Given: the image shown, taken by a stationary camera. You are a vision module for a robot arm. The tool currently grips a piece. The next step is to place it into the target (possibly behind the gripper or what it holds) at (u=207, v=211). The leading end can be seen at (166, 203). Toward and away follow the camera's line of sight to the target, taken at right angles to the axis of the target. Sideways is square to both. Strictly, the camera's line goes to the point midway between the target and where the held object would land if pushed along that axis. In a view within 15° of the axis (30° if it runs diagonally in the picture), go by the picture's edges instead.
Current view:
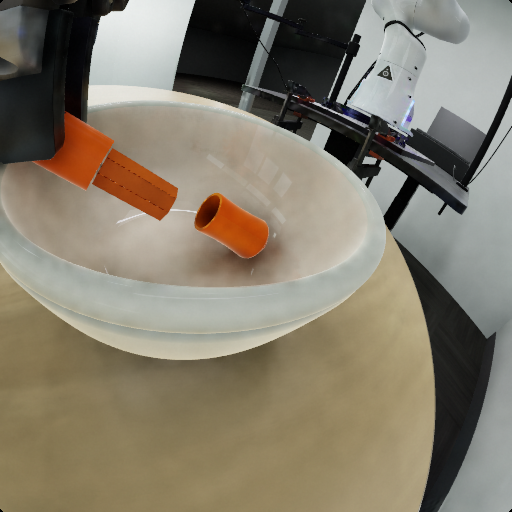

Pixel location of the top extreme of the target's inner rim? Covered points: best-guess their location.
(217, 195)

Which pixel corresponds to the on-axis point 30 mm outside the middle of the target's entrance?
(143, 172)

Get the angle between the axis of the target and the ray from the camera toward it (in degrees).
63.7

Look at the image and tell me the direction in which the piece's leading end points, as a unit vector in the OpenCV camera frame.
[0.65, 0.37, 0.66]

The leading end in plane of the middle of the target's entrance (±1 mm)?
no

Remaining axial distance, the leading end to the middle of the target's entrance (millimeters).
18 mm

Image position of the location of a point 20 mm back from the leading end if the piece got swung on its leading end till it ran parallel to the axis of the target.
(117, 175)

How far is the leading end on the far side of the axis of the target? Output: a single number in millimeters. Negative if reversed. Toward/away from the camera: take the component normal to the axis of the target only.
-6

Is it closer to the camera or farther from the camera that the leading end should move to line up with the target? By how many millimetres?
6 mm farther

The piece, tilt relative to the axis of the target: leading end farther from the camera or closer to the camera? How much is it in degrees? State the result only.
0.4° farther
